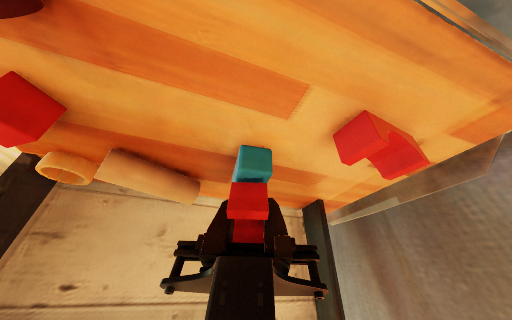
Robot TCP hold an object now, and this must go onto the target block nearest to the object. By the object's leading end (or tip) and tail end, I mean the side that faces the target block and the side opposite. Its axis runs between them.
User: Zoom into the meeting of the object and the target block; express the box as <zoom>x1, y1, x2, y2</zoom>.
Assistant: <zoom>210, 140, 320, 250</zoom>
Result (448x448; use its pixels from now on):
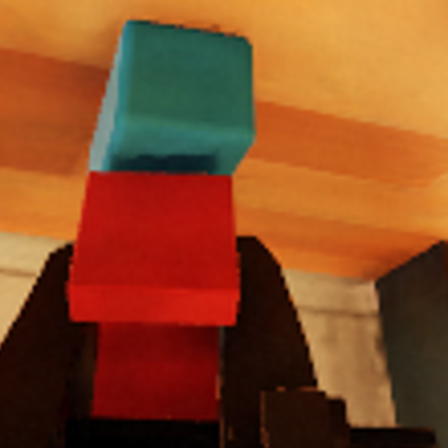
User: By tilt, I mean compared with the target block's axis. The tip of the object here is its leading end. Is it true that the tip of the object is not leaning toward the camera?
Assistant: Yes
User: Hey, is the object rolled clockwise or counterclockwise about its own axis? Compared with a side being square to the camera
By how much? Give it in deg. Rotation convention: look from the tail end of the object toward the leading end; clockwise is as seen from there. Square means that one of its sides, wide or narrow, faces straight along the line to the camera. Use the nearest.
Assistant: 2° counterclockwise
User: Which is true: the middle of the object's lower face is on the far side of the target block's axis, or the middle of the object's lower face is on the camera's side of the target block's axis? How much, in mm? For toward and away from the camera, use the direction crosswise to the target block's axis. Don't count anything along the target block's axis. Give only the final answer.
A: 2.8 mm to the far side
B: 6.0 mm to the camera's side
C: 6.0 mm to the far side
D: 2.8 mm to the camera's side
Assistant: C
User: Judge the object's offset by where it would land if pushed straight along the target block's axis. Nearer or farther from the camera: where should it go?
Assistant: nearer
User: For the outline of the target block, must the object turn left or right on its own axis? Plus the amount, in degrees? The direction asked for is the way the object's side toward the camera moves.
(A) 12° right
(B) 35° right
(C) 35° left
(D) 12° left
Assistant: A
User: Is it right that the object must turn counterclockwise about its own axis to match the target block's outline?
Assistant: No
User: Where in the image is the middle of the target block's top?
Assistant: [158, 197]
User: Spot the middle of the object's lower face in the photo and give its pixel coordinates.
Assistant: [159, 266]
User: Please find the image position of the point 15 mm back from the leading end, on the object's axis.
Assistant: [156, 324]
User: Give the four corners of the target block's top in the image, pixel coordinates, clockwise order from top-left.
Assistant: [117, 125], [258, 143], [188, 250], [81, 239]
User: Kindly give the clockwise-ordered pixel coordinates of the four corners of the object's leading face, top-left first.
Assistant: [87, 168], [233, 173], [217, 344], [101, 341]
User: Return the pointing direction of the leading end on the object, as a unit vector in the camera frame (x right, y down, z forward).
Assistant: [0.01, -0.60, 0.80]
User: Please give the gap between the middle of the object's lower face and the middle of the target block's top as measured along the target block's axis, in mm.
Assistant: 14.3
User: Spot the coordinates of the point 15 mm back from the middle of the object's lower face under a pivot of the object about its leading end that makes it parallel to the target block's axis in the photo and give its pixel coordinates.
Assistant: [157, 333]
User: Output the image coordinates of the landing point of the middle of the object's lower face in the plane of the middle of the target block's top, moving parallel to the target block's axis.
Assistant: [161, 208]
